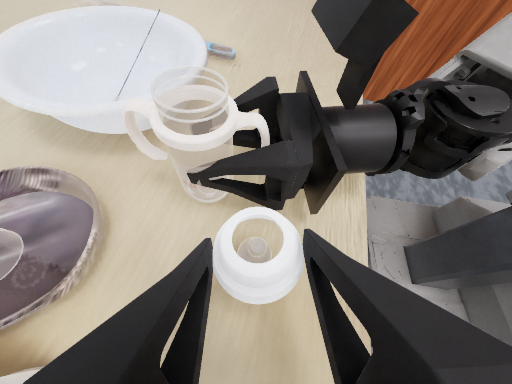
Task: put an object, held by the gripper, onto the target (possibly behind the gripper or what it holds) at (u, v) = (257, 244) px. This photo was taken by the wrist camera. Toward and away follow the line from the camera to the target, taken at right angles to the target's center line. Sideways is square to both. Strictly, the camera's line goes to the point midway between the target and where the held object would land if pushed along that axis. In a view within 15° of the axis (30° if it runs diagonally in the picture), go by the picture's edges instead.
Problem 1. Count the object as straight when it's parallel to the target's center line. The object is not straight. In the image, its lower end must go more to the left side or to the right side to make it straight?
left
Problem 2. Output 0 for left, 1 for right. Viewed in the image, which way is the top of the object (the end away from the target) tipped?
0
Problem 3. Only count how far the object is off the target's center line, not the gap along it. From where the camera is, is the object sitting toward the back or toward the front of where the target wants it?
front
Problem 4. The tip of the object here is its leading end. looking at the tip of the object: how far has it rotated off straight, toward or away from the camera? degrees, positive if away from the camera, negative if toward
-3°
